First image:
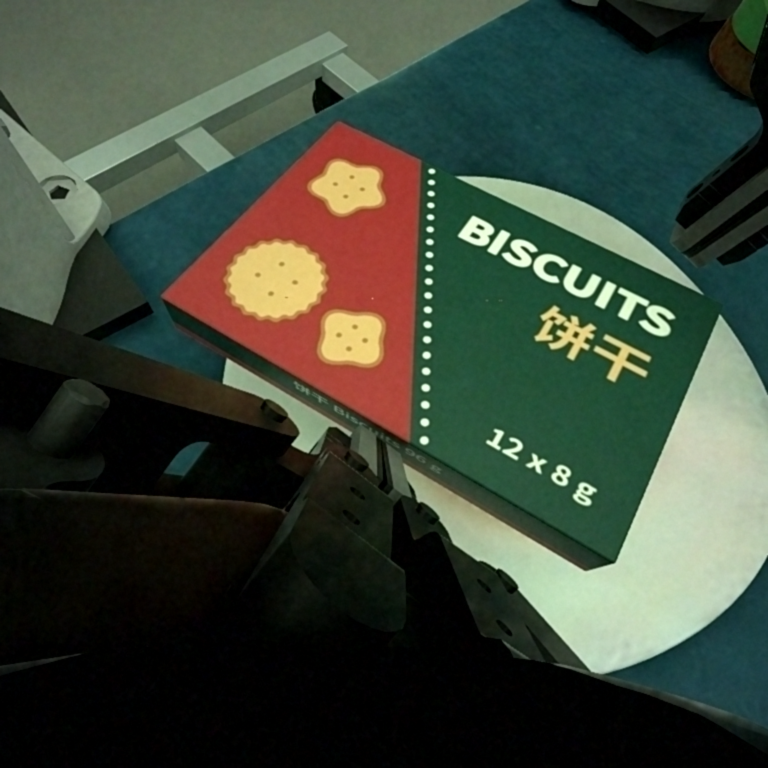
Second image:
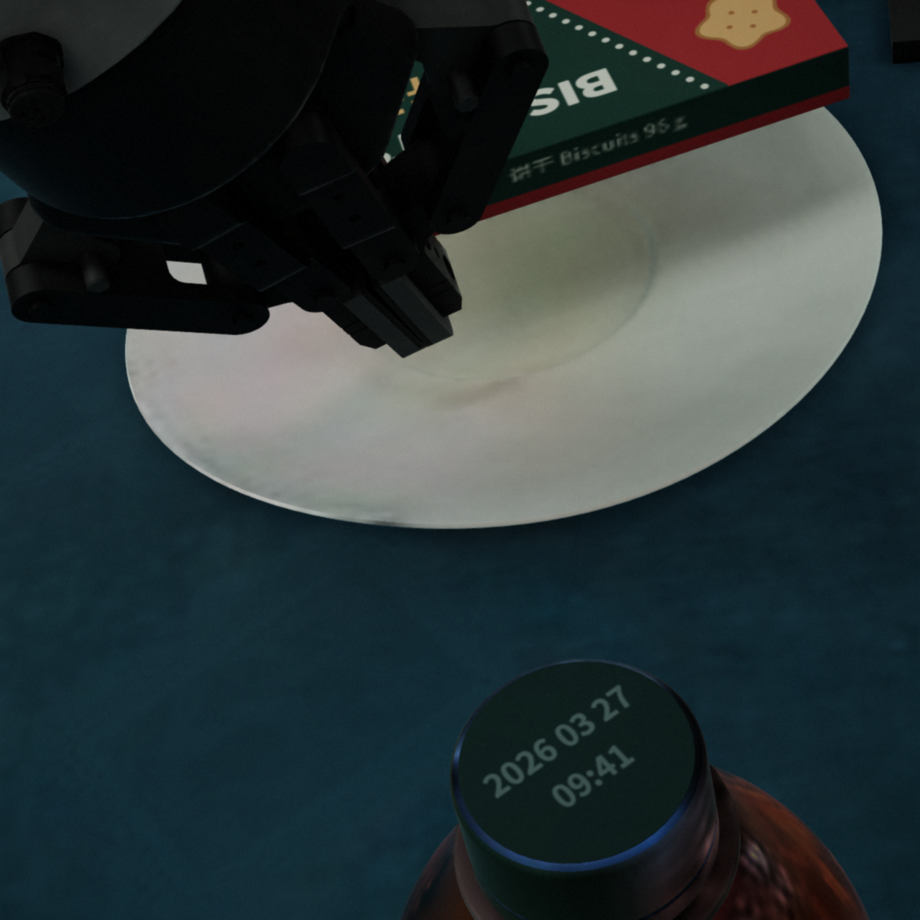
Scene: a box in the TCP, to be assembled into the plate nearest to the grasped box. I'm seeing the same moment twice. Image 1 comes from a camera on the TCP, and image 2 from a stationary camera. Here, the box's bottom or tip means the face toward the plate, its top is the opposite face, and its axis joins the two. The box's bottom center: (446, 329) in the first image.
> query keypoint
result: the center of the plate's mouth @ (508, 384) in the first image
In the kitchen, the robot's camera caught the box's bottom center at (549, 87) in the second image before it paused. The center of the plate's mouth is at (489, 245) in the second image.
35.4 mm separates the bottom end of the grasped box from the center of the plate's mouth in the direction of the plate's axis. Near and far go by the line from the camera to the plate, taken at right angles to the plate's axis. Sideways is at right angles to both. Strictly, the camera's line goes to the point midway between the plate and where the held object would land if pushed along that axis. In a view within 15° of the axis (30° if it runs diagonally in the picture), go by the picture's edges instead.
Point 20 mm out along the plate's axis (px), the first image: (525, 360)
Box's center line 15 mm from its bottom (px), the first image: (456, 303)
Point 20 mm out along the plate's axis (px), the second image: (477, 191)
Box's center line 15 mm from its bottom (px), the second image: (542, 43)
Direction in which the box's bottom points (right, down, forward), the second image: [0.17, 0.67, 0.73]
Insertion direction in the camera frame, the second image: [0.18, 0.67, 0.72]
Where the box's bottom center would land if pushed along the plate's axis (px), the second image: (567, 186)
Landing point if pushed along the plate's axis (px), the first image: (428, 377)
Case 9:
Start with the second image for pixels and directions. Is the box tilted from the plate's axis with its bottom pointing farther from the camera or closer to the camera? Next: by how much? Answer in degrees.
Farther, 1°
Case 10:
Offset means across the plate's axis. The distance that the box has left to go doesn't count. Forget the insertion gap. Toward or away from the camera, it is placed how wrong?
Too far away from the camera
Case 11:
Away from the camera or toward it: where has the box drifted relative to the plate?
Away from it
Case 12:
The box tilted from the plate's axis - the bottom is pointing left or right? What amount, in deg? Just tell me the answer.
0°
